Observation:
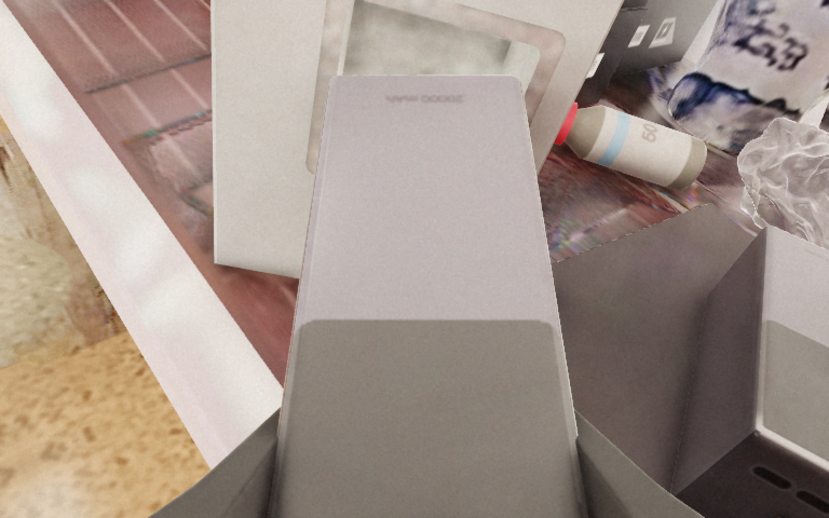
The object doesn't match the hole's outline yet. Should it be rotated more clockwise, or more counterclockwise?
It should be rotated more clockwise.

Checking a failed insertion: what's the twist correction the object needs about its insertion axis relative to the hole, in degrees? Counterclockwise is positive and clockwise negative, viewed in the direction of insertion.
-14°

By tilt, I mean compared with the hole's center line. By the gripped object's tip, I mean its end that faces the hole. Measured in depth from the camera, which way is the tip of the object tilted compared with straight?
Toward the camera

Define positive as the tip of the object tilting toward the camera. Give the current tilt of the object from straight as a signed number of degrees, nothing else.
13

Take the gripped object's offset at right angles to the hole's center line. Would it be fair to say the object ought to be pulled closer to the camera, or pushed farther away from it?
pulled

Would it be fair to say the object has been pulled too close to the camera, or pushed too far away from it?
pushed
